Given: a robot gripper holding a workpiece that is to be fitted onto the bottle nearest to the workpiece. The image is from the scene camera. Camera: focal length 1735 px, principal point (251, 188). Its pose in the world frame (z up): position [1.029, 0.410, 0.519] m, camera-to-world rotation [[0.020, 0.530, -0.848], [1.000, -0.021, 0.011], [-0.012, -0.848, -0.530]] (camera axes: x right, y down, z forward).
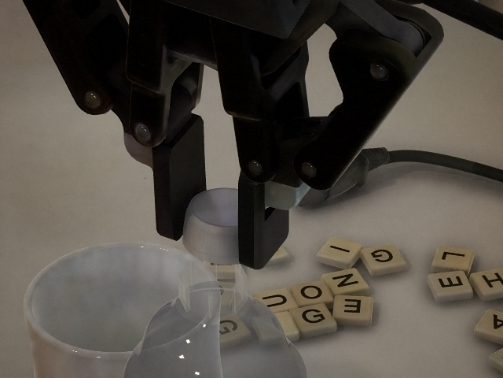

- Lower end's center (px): (225, 240)
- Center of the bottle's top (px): (212, 275)
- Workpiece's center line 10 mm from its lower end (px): (226, 215)
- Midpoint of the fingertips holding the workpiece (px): (223, 236)
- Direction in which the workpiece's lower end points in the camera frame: [-0.05, 0.85, 0.52]
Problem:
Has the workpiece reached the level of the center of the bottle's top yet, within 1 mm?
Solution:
No
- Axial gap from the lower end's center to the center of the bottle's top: 9.3 mm
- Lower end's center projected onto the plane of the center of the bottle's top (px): (226, 264)
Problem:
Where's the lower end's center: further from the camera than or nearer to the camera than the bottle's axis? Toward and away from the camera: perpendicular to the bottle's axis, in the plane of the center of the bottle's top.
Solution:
Further
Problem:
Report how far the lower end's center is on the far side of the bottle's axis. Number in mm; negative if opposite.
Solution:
+5.9
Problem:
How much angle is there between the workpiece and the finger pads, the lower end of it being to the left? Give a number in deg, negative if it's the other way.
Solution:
-0.2
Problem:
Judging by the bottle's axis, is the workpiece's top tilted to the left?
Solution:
No
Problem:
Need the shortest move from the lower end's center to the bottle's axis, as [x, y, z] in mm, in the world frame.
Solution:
[6.0, -4.6, 0.0]
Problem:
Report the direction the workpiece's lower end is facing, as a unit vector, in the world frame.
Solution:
[0.01, -0.06, -1.00]
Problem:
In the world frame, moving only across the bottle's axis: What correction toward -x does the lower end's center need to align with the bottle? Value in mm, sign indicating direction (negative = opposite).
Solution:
-6.0
